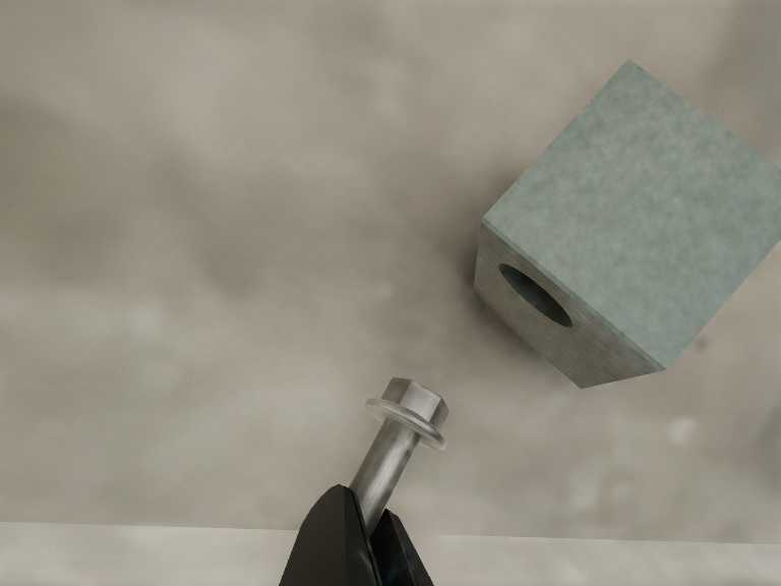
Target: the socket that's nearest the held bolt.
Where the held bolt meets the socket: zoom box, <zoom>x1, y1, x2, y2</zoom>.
<zoom>280, 206, 660, 586</zoom>
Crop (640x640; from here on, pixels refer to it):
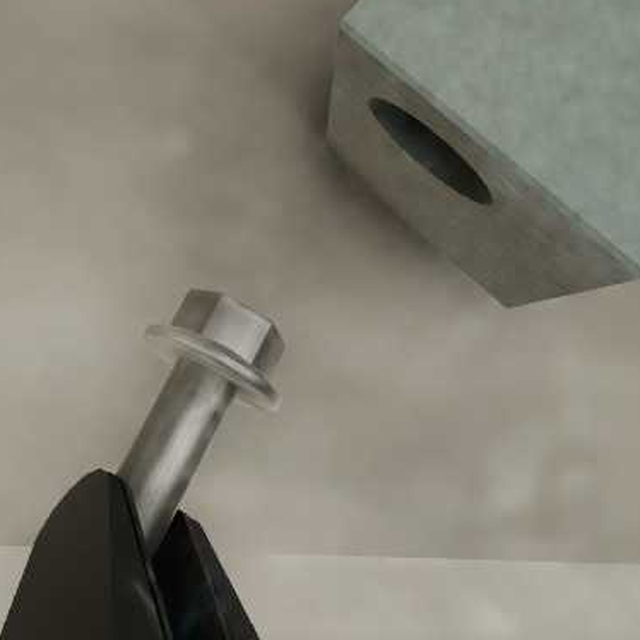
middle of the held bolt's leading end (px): [239, 314]
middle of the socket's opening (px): [429, 151]
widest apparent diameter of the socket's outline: 161 px
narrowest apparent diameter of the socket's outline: 34 px
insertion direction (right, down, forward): [0.68, -0.73, 0.07]
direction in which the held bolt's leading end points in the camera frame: [0.48, -0.81, 0.34]
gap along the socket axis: 20.9 mm
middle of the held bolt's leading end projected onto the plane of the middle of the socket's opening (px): [411, 124]
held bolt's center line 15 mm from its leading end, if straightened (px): [112, 454]
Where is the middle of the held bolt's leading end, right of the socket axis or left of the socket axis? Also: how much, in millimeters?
left, 2.6 mm
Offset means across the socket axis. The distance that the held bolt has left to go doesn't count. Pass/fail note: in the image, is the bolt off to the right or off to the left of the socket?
Off to the left
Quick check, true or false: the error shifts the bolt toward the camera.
True
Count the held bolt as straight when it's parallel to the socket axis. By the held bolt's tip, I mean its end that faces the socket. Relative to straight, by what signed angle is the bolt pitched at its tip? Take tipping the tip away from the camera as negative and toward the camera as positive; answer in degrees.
-14.6°
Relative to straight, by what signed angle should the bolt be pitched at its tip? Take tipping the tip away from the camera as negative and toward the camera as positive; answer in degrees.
+14.6°
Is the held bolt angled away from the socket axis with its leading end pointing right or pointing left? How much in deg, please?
left, 13.5°
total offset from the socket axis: 4.4 mm
